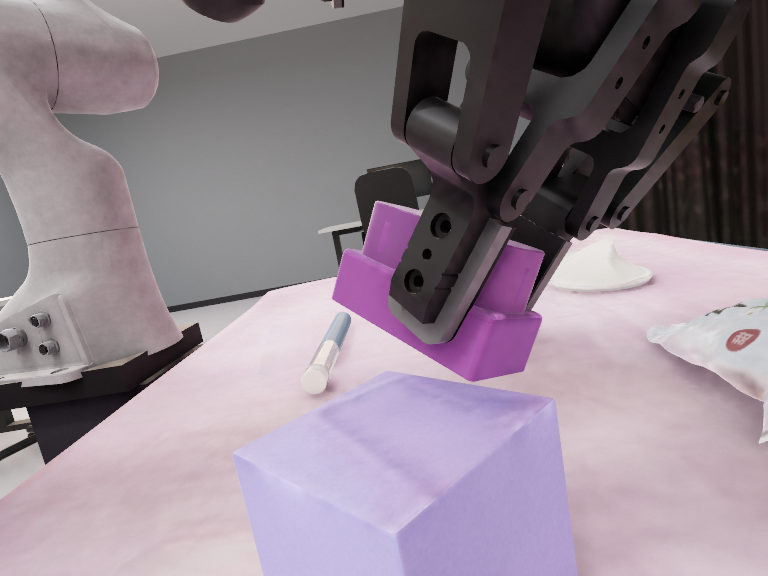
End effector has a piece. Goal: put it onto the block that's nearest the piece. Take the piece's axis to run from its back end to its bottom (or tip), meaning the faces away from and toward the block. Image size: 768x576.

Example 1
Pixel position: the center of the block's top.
(390, 424)
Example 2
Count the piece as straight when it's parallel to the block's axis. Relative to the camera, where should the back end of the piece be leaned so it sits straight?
Away from the camera
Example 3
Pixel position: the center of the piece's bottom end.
(421, 332)
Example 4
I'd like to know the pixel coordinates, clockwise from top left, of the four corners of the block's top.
(229, 451), (386, 368), (556, 396), (398, 538)
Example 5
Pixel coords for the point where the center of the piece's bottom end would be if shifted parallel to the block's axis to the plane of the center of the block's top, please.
(431, 388)
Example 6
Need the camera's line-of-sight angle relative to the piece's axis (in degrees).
73 degrees
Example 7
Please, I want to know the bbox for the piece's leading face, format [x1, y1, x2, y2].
[329, 298, 526, 382]
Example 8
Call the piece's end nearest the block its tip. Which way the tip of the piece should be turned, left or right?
It should be turned to the right.
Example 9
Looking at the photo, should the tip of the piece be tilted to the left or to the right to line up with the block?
To the right.
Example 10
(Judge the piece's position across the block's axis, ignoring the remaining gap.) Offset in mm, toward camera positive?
-20.8 mm
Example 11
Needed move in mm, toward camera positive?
20.8 mm
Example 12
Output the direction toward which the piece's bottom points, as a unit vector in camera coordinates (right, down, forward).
[-0.26, 0.94, 0.22]
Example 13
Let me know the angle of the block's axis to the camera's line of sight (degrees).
64 degrees
